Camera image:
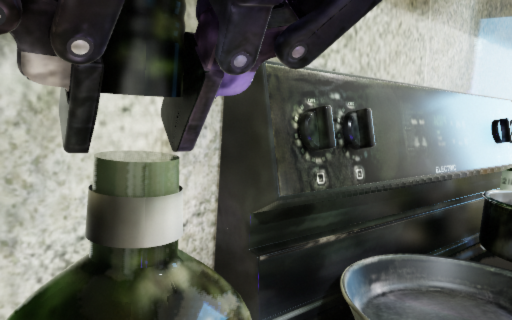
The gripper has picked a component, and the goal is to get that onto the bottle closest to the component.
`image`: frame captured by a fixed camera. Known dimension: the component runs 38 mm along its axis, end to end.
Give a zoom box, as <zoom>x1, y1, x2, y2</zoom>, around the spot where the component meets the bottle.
<zoom>0, 0, 240, 240</zoom>
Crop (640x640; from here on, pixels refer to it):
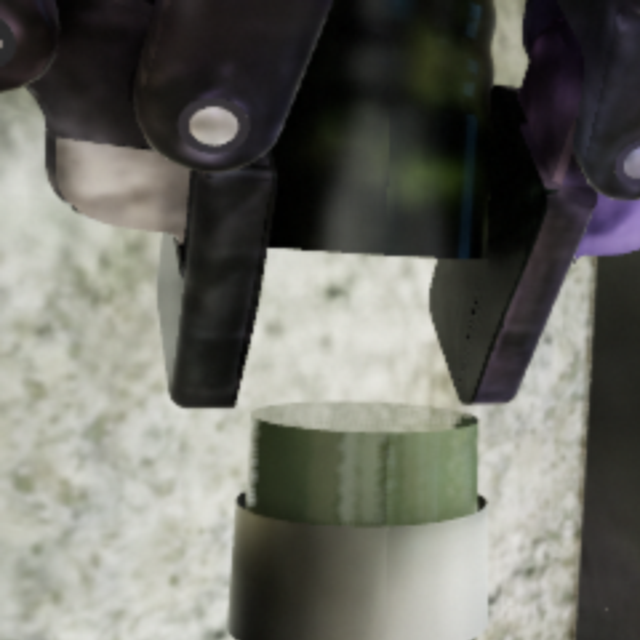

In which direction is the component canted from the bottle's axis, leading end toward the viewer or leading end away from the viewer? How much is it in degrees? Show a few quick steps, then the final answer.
If it were straight, the component would be seen about 90° from end-on
It's seen about 88° from end-on
Its tail end leans 90 - 88 = 2° toward the viewer, so its leading end points away from the viewer
Final answer: 2 degrees away
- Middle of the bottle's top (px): (367, 415)
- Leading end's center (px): (360, 250)
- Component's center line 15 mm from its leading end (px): (363, 124)
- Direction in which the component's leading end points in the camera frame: [-0.07, 0.98, 0.16]
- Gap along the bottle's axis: 20.1 mm
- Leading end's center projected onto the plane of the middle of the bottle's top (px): (355, 413)
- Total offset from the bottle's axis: 2.1 mm
